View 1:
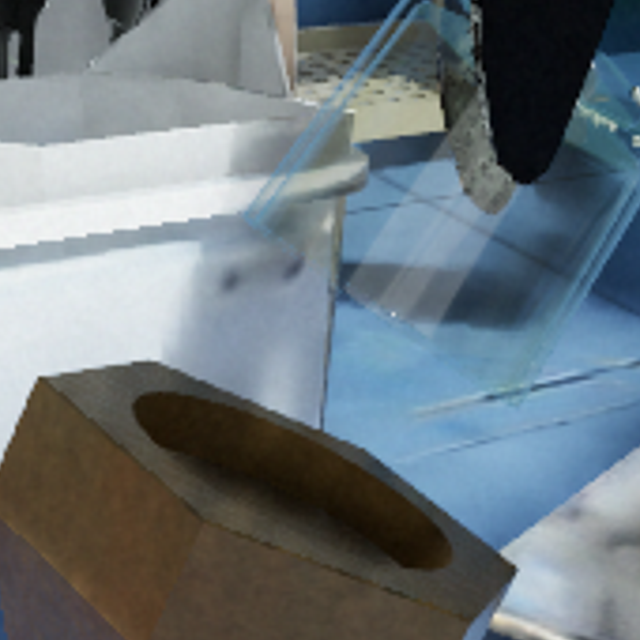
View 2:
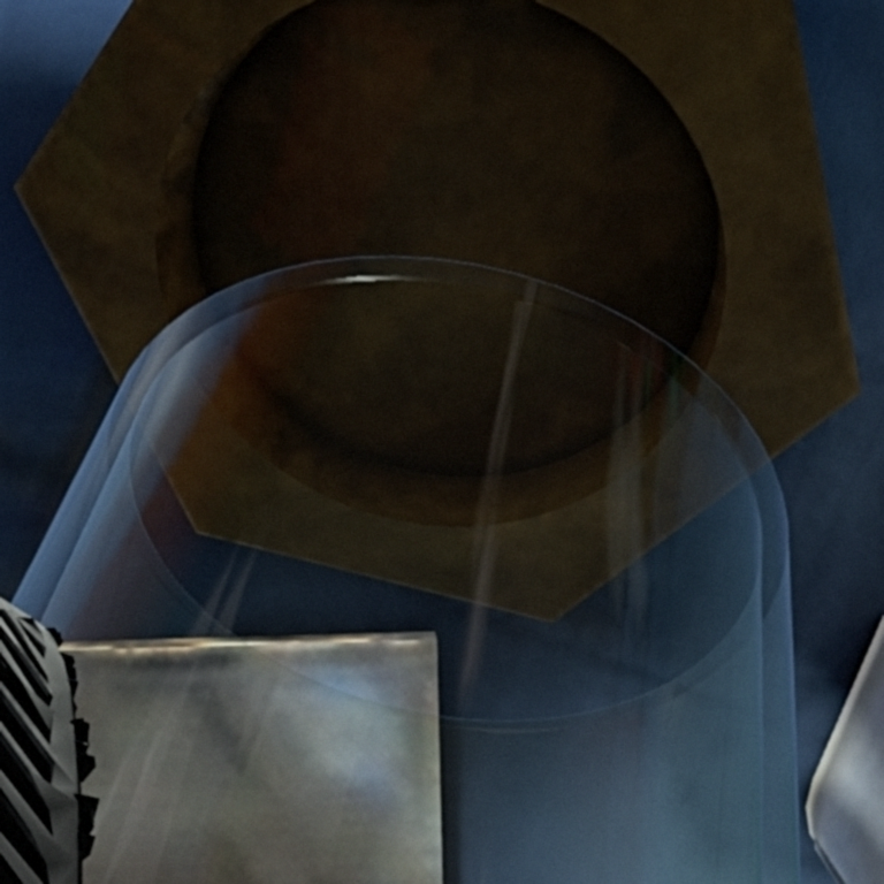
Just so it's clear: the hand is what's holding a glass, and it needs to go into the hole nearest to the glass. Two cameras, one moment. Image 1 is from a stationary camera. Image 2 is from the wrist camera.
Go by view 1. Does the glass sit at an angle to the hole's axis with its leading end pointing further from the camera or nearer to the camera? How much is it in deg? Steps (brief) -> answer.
If it were straight, the glass would be seen about 81° from end-on
It's seen about 92° from end-on
Its back end leans 92 - 81 = 11° further from the camera, so its leading end points nearer to the camera
Answer: 11° nearer
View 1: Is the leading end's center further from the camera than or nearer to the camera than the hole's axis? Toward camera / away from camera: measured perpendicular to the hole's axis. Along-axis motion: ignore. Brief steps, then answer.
View 1: leading end at [382, 315], hole at [298, 479]
View 2: leading end at [435, 541], hole at [430, 290]
Let g be the gap along the axis, d the offset away from view 1's camera, and s the offset to the right in view 1
s ≈ 0.8 mm
In view 1 it looks 41.6 mm out along the axis: 0.97 g + 0.26 d = 41.6
In view 2 it looks 11.3 mm across the axis (right is positive): 0.79 d - 0.61 s = 11.3
Solving: g = 38.9 mm, d = 14.9 mm
Answer: further
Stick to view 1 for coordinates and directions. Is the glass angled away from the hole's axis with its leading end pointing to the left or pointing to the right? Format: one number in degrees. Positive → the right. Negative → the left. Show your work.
Leading end at [382, 315]
30 mm back along its center line: [456, 203]
If it were straight, that would be at [442, 193]
The difference has a component of 17.2 px to the right
At about 4.59 px/mm, that's 17.2 / 4.59 = 3.7 mm
Its back end leans asin(3.7 / 30) = 7° that way, so its leading end points to the left
Answer: -7
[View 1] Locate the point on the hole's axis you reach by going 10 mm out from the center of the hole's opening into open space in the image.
[317, 440]
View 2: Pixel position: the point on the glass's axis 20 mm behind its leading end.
[399, 695]
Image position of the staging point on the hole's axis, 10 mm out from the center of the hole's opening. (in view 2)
[417, 320]
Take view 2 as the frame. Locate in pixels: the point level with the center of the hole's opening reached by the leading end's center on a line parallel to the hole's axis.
[478, 380]
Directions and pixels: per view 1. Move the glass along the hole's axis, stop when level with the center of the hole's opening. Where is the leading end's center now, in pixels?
[309, 466]
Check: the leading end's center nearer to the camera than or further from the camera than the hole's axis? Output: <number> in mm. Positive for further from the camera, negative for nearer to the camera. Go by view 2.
10.6
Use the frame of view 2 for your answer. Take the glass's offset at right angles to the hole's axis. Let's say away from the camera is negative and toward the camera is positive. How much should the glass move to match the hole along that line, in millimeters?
+10.6 mm
